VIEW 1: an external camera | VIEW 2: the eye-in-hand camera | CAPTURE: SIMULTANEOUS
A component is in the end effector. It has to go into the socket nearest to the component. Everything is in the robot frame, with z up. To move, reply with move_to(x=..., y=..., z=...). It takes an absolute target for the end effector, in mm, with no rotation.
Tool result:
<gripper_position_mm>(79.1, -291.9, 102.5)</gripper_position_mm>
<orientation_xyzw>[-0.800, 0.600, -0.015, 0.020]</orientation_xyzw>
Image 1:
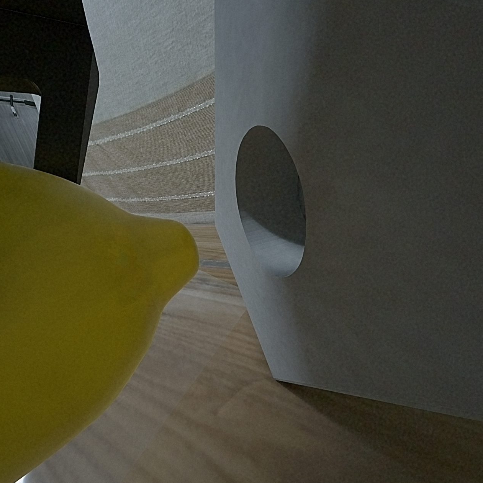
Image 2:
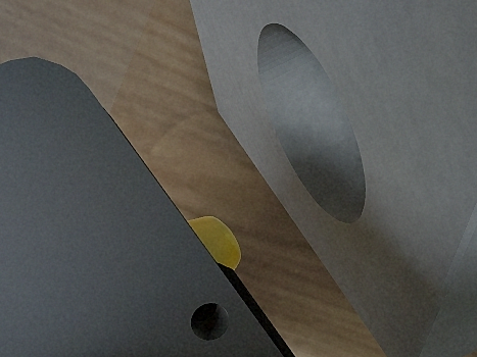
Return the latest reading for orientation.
[-0.800, 0.600, -0.015, 0.020]
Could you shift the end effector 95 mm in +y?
move_to(x=79.1, y=-196.9, z=102.5)
